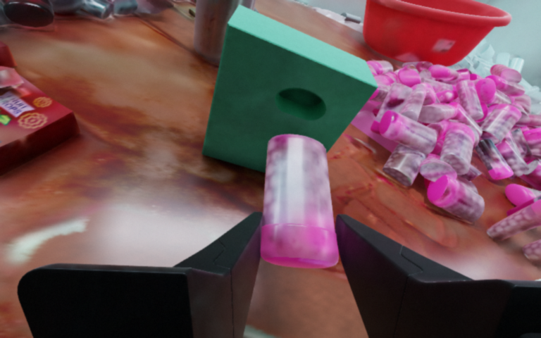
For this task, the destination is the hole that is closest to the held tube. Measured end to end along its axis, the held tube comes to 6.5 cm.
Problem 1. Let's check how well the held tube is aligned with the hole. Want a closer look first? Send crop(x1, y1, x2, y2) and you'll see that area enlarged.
crop(150, 60, 410, 320)
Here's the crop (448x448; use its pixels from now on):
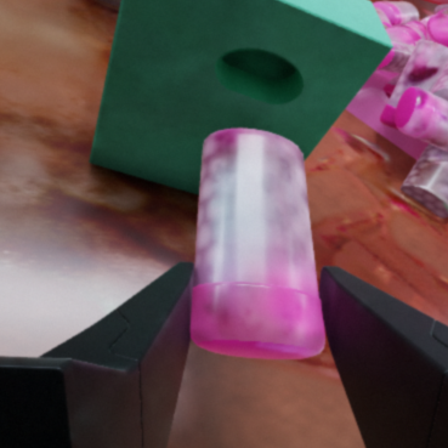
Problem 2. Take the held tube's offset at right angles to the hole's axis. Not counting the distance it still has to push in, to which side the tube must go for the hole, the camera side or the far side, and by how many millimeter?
To the camera side, 4.3 mm.
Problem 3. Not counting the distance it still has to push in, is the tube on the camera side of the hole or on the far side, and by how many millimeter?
On the far side, 4.3 mm.
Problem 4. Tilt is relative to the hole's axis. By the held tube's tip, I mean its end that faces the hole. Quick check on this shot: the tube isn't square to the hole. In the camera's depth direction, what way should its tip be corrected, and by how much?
Away from the camera, 12°
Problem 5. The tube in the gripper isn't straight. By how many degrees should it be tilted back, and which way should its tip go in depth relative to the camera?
12°, tip away from the camera
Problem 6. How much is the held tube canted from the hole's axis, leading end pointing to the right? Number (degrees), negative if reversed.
0
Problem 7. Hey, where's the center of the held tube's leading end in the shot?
(255, 147)
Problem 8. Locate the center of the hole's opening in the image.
(260, 76)
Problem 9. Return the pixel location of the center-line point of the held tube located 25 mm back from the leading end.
(257, 214)
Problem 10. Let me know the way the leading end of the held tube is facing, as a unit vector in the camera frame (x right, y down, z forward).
[0.04, -0.86, 0.51]
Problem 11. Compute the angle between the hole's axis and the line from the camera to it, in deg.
32
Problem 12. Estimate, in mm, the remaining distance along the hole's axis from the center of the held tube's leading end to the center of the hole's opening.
37.1 mm
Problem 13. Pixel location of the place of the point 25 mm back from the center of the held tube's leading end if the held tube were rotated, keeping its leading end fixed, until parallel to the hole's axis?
(256, 204)
